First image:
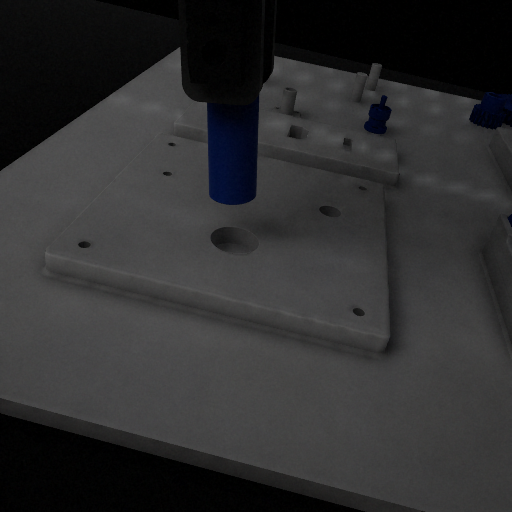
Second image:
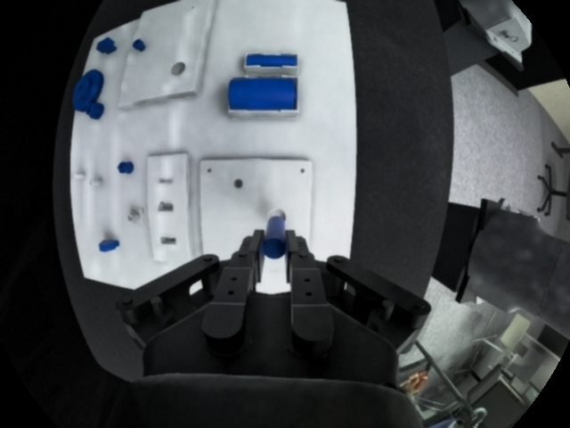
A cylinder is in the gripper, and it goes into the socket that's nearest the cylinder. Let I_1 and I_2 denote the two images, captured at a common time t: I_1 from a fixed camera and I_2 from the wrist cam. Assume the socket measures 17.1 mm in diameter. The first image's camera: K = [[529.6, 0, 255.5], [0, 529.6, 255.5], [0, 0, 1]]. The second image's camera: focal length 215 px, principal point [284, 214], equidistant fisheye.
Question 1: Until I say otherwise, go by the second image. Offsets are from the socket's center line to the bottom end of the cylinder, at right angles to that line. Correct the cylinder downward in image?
No
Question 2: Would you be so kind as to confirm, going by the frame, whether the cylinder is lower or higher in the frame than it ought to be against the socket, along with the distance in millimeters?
Lower, 3.3 mm
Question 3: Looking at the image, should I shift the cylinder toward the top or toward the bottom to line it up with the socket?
Shift it toward the top of the image.
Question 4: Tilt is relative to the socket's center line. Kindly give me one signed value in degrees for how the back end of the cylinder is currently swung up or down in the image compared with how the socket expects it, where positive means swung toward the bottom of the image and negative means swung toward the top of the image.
+8°
